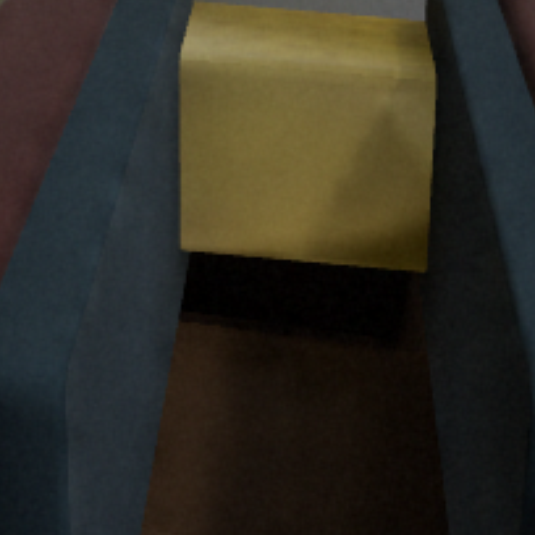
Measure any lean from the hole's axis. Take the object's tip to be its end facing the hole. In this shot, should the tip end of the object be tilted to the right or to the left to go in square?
It should be tilted to the left.
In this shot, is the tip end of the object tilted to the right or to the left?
It's tilted to the right.
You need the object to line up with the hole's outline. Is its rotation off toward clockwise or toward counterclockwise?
It's off toward clockwise.
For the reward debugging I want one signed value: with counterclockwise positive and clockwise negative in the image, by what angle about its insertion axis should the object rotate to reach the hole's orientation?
6°
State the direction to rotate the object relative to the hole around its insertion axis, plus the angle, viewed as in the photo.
counterclockwise, 6°
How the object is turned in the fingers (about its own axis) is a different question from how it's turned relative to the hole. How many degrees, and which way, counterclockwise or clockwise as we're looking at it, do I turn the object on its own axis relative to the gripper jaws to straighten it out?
4 degrees counterclockwise
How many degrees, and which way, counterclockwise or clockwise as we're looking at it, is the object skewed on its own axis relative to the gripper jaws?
4 degrees clockwise
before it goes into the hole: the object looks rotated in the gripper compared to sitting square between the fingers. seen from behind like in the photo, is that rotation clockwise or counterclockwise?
clockwise
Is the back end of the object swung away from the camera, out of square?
Yes
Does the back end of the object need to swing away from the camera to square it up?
No
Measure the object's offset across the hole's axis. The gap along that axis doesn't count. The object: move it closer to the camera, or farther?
Farther
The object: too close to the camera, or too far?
Too close
